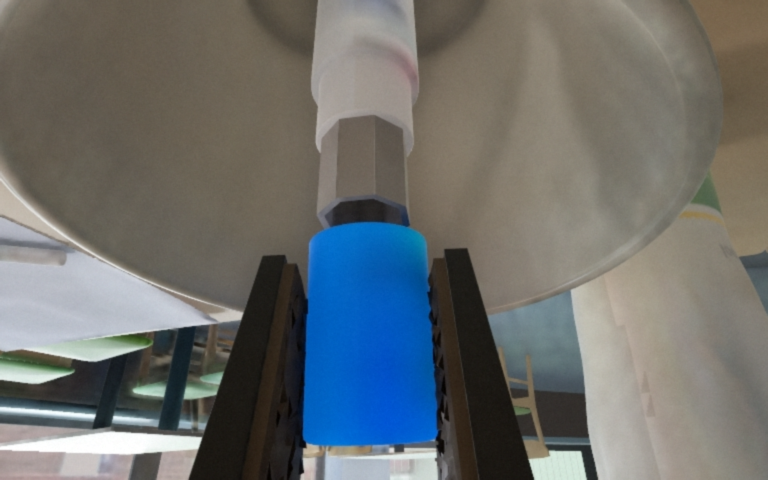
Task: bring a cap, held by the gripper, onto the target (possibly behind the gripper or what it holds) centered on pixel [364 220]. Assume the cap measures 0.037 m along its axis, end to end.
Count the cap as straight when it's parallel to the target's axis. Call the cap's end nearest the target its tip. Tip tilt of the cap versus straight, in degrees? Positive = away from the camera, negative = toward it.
-7°
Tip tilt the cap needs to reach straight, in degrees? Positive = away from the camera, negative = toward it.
+7°
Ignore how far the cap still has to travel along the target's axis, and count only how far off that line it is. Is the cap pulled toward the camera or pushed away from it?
pushed
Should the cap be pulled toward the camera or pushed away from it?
pulled
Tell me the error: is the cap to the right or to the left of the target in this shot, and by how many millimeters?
To the right, 1 millimeter
